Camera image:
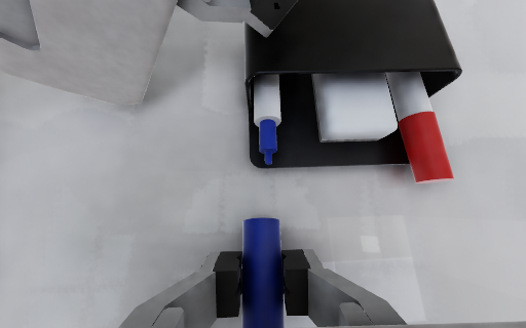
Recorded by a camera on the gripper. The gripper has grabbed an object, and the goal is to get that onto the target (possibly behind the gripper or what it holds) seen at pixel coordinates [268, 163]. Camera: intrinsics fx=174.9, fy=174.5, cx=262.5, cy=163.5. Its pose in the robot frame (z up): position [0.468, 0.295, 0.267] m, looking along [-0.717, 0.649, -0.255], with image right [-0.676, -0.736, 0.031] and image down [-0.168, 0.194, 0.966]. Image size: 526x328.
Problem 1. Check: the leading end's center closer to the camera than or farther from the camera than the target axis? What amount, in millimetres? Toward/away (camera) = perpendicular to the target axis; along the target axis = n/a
Can't tell exactly from this view: somewhere between 14.0 mm closer and 3.0 mm closer. I'd look again from closer, or from another side.
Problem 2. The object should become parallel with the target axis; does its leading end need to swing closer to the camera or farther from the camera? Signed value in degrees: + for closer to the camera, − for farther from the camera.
13
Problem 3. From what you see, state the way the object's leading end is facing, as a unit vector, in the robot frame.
[-0.18, 0.15, -0.97]
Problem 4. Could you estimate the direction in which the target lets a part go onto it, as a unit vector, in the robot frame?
[0.00, 0.00, -1.00]
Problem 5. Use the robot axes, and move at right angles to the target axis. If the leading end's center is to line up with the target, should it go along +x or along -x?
-x
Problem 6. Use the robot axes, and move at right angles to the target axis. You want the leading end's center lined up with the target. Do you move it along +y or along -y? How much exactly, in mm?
2.6 mm +y
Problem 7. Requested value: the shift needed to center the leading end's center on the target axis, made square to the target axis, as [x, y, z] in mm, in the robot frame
[-10.5, 2.6, 0.0]
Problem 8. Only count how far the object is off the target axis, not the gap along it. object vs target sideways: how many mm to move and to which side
5.0 mm, right
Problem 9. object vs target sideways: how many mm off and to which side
5.0 mm, left
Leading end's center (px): (261, 221)
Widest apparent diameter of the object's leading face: 37 px
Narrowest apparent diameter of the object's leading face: 7 px
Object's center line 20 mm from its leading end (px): (262, 266)
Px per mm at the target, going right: 1.6
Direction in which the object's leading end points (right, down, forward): [-0.02, -0.88, 0.47]
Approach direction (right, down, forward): [-0.03, -0.97, 0.25]
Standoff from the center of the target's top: 32.8 mm
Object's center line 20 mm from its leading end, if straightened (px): (262, 265)
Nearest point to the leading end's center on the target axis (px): (270, 220)
